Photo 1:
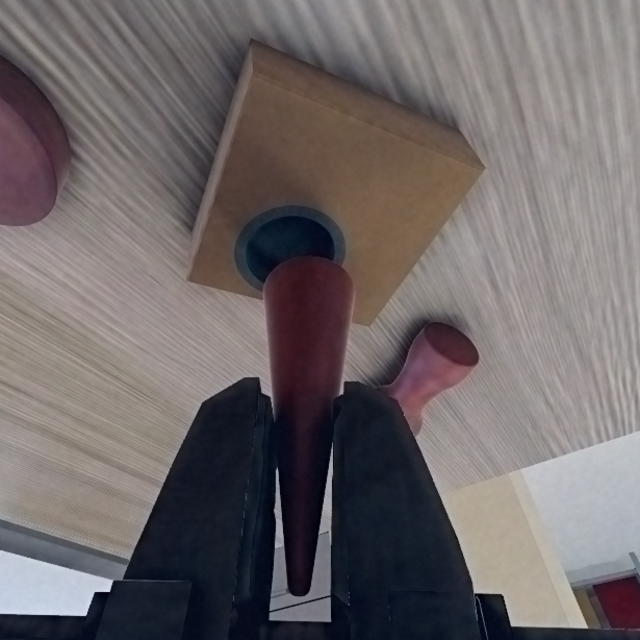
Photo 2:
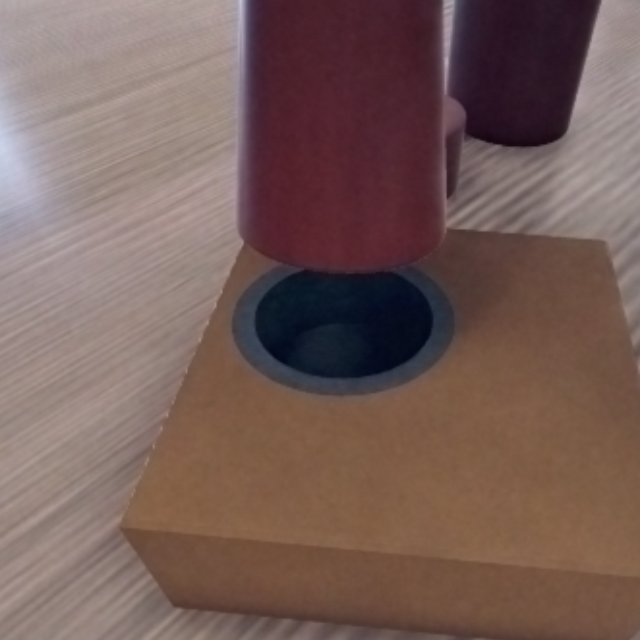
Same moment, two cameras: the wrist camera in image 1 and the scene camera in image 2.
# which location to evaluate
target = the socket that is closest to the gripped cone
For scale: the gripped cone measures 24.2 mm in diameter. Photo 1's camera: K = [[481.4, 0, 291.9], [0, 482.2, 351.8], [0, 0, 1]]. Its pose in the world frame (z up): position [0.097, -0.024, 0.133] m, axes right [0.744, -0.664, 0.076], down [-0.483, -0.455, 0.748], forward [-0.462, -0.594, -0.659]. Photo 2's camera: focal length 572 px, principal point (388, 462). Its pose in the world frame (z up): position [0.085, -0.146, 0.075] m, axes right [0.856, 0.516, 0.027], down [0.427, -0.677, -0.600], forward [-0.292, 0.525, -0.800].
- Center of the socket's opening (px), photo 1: (290, 255)
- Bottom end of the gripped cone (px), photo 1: (308, 294)
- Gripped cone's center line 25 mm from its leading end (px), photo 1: (307, 362)
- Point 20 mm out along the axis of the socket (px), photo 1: (296, 303)
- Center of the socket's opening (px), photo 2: (344, 315)
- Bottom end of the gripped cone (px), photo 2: (342, 225)
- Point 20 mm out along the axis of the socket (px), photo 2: (338, 176)
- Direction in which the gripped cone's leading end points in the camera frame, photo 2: [-0.06, 0.70, 0.71]
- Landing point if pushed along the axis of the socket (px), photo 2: (346, 332)
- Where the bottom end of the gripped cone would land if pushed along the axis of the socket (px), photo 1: (303, 256)

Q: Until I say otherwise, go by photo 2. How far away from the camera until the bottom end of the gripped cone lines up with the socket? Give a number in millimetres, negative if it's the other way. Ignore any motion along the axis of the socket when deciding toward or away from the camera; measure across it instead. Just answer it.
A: 3.8

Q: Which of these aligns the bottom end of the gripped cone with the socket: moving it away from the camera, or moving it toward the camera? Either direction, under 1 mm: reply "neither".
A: Away

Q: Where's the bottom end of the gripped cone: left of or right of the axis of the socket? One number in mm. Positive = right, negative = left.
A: 0.2

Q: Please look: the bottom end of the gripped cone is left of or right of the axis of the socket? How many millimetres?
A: 0.2 mm right

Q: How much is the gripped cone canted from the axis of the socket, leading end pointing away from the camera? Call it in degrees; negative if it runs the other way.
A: -7.2

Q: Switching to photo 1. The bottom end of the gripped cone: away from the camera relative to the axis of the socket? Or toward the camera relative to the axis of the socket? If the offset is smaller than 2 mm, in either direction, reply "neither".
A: neither

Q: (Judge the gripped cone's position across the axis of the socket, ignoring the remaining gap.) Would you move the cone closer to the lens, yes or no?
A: Yes
